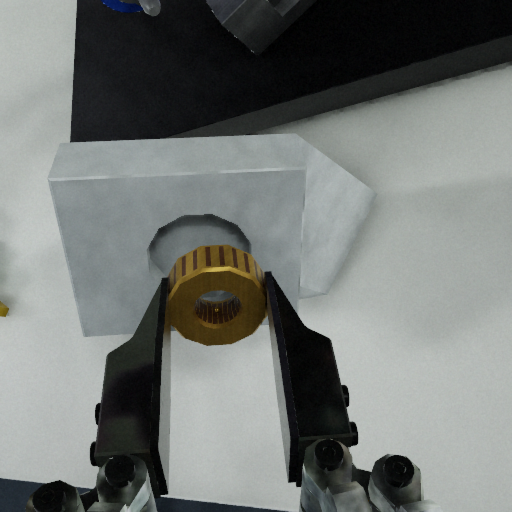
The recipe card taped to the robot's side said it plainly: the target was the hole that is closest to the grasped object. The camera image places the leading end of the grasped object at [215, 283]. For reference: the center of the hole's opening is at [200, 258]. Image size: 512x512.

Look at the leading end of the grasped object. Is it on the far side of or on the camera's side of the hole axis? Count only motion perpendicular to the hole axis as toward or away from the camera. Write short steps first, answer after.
Leading end at [215, 283], hole at [200, 258]
Gap along the axis ≈ 18.9 mm
Pushed straight in, it lands at [213, 245]
Its miss has a component of 11.8 px towards the camera
Scale that way ≈ 2.54 px/mm
Offset = 11.8 / 2.54 = 4.6 mm
Final answer: Camera's side

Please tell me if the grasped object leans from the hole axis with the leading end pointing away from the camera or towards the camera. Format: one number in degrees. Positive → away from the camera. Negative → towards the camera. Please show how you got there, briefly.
If it were straight, the grasped object would be seen about 39° from end-on
It's seen about 38° from end-on
Its back end leans 39 - 38 = 1° towards the camera, so its leading end points away from the camera
Final answer: 1
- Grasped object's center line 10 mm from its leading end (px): [217, 305]
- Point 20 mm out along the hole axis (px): [201, 298]
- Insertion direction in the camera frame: [-0.10, -0.59, 0.80]
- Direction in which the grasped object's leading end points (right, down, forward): [-0.09, -0.57, 0.81]
